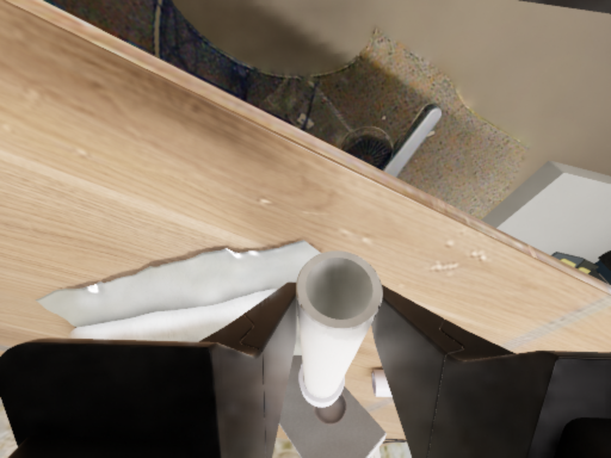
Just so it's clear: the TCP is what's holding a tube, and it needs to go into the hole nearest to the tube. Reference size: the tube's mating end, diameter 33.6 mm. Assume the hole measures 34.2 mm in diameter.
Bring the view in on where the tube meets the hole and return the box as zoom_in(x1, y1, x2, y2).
zoom_in(240, 228, 470, 458)
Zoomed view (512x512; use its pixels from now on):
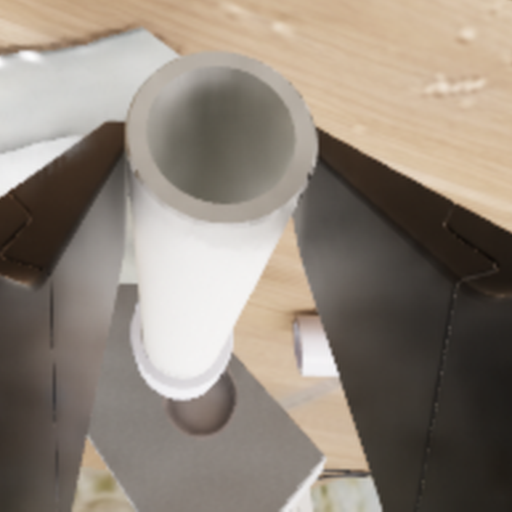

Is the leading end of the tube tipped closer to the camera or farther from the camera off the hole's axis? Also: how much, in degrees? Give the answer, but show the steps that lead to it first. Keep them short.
Leading end at [180, 345]
50 mm back along its center line: [184, 318]
If it were straight, that would be at [169, 285]
The difference has a component of 33.9 px closer to the camera
At about 3.32 px/mm, that's 33.9 / 3.32 = 10.2 mm
Its rear end leans asin(10.2 / 50) = 12° that way, so its leading end points farther from the camera
Answer: 12° farther

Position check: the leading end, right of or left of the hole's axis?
Left

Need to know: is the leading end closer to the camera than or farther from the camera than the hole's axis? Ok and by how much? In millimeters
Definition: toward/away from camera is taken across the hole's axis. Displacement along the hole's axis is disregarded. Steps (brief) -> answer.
Leading end at [180, 345], hole at [199, 394]
Gap along the axis ≈ 97.8 mm
Pushed straight in, it lands at [194, 423]
Its miss has a component of 27.8 px closer to the camera
Scale that way ≈ 2.42 px/mm
Offset = 27.8 / 2.42 = 11.5 mm
Answer: 11.5 mm closer

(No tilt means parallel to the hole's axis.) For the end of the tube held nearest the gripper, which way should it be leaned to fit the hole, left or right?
left

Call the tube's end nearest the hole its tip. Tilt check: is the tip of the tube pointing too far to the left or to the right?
left
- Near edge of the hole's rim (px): [206, 435]
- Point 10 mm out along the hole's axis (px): [198, 387]
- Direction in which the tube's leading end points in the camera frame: [0.02, 0.60, 0.80]
